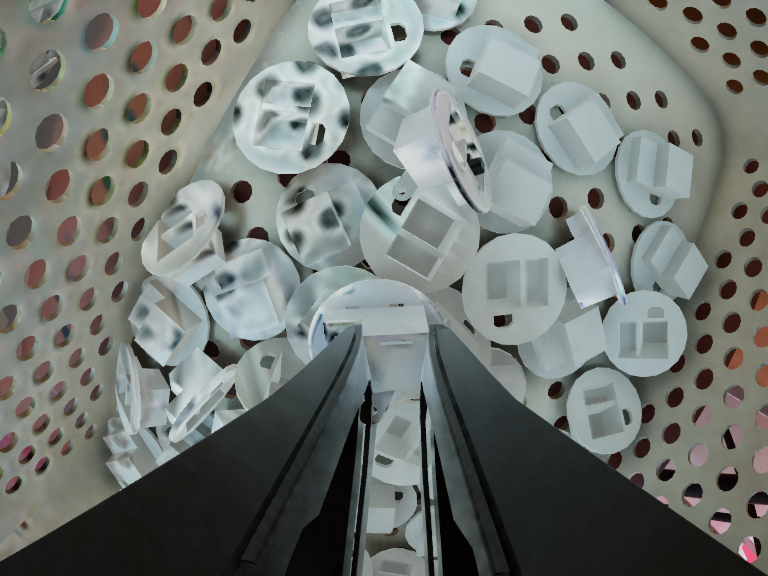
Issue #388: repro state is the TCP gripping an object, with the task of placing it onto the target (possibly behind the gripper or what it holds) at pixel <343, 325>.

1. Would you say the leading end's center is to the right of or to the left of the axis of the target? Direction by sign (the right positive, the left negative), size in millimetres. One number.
9

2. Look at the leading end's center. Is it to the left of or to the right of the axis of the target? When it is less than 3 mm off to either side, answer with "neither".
Right

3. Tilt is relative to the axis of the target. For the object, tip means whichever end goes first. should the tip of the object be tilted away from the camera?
yes

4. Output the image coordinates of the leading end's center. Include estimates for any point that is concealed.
(377, 341)

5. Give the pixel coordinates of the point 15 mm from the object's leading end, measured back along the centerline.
(378, 375)

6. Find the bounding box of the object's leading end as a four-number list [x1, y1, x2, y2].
[310, 277, 444, 395]

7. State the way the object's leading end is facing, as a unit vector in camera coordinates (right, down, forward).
[-0.03, -0.35, 0.94]

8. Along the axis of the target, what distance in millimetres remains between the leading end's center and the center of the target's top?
14 mm

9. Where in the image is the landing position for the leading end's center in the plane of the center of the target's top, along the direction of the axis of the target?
(376, 325)

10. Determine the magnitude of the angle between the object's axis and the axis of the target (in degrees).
9.7
